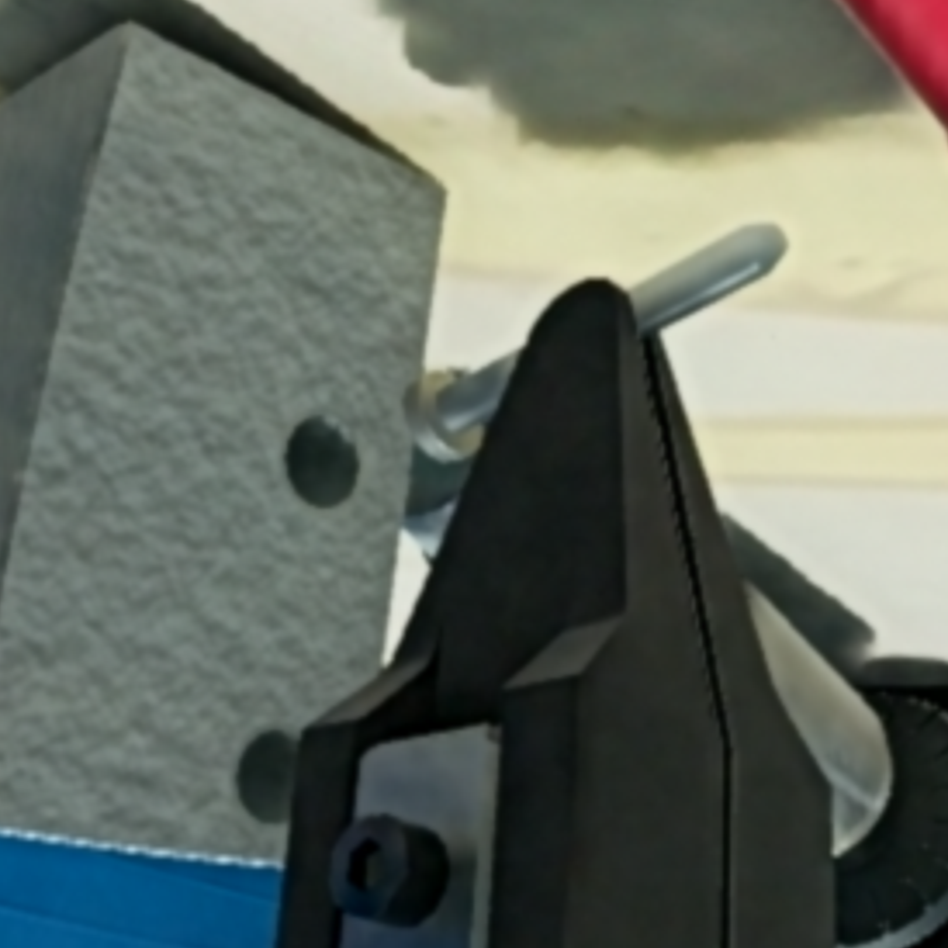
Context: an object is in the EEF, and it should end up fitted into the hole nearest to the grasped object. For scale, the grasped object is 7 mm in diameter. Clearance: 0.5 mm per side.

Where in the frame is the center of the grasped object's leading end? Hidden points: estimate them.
(424, 425)
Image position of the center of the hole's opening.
(322, 462)
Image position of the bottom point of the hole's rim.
(329, 509)
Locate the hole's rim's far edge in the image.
(358, 456)
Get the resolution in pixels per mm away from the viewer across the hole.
9.1
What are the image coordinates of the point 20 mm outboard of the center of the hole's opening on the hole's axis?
(488, 440)
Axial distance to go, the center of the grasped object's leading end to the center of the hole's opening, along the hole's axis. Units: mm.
15.3 mm
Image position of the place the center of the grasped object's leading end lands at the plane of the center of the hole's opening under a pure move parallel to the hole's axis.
(302, 443)
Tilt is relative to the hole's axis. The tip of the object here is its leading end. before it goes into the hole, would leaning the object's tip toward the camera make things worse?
yes
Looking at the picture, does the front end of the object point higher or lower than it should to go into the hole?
lower
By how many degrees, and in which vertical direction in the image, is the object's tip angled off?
15.6° down
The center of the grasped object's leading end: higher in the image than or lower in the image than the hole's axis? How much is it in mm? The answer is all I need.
1.8 mm higher
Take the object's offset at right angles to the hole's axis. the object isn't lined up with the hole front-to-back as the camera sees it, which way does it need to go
back, away from the camera
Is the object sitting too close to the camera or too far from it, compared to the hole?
Too close
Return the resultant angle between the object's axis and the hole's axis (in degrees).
19.0
